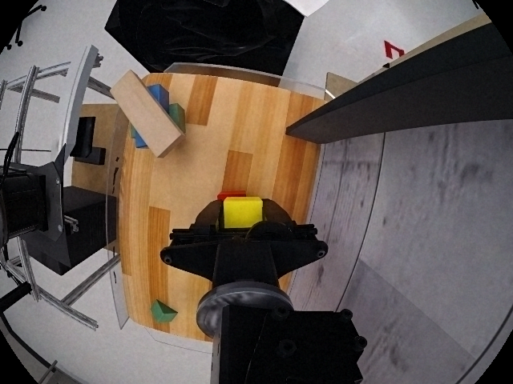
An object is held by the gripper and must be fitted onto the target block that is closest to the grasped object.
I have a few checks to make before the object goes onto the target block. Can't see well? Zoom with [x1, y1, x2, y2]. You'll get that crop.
[190, 170, 290, 270]
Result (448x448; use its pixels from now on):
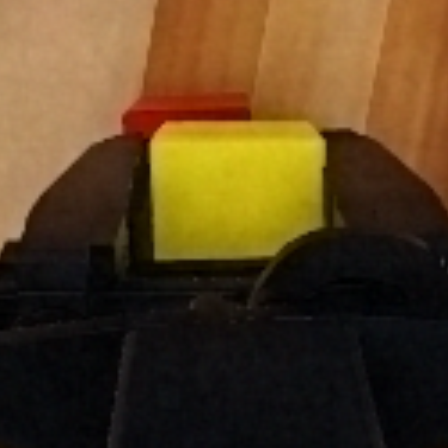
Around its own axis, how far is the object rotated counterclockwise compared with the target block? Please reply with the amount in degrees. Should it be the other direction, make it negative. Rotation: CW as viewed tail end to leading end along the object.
-2
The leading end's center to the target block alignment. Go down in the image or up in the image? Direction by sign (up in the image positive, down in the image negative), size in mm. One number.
-1.3
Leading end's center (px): x=236, y=193
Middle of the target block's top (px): x=188, y=172
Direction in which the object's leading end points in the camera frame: [-0.08, -0.07, 0.99]
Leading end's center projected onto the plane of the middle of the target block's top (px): x=236, y=166
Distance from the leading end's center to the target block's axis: 11.1 mm
